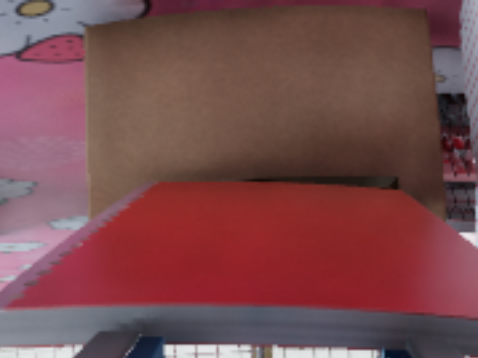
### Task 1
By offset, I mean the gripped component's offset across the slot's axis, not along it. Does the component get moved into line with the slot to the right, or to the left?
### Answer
left
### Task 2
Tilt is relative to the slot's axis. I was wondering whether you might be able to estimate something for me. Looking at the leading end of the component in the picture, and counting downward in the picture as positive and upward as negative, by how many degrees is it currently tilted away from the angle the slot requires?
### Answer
-19.9°
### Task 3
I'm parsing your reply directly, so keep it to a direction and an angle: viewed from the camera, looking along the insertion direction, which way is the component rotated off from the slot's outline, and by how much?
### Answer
clockwise 4.5°
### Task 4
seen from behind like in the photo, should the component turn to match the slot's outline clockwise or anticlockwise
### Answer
anticlockwise
